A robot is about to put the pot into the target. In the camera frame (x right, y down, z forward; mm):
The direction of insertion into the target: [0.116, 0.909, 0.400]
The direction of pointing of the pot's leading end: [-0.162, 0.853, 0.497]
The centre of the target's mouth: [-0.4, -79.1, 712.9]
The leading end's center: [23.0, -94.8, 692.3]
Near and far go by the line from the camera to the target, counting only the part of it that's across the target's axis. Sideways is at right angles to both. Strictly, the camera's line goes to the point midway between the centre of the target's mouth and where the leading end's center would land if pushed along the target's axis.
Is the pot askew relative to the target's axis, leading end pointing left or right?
left
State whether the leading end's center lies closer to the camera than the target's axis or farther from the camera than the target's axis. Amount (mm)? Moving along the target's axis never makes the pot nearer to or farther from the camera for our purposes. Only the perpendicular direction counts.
closer, 13 mm
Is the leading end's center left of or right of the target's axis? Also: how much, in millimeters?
right, 26 mm
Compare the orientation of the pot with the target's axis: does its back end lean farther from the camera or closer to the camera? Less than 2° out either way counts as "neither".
closer
